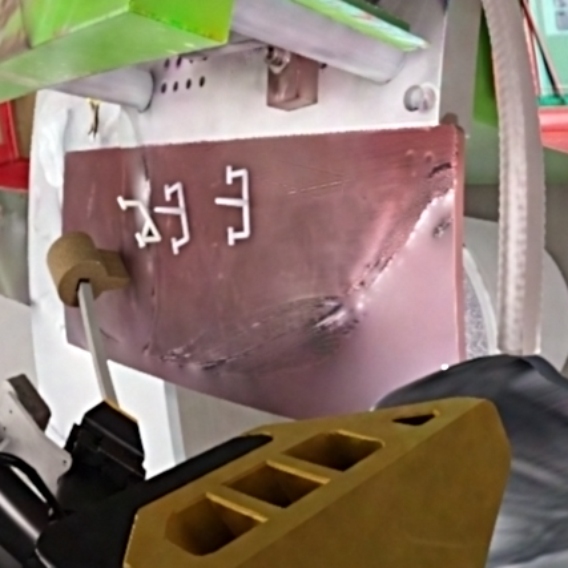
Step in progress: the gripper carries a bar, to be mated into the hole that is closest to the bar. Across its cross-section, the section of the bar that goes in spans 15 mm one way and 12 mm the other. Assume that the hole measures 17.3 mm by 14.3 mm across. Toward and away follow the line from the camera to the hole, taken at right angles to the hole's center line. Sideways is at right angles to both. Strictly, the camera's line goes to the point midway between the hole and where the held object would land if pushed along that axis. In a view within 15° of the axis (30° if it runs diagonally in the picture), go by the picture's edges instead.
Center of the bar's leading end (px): (84, 288)
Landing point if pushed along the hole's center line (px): (82, 284)

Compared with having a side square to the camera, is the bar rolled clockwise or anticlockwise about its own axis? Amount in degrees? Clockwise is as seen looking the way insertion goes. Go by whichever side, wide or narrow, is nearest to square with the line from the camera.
Can't tell exactly from this view: probably between 44 deg clockwise and 13 deg clockwise. A closer look or another angle would help.
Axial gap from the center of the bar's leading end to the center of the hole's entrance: 0.0053 m
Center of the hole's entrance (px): (82, 284)
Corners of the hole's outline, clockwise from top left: (79, 278), (90, 278), (86, 291), (75, 291)

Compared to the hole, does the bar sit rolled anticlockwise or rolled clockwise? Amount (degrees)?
Can't tell exactly from this view: somewhere between 26 deg clockwise and 6 deg anticlockwise. I'd look again from closer, or from another side.

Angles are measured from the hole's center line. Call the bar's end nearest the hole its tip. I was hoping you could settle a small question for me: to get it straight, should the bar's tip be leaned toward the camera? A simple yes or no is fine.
Yes

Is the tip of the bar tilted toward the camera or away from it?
away
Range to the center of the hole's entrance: 78.5 cm
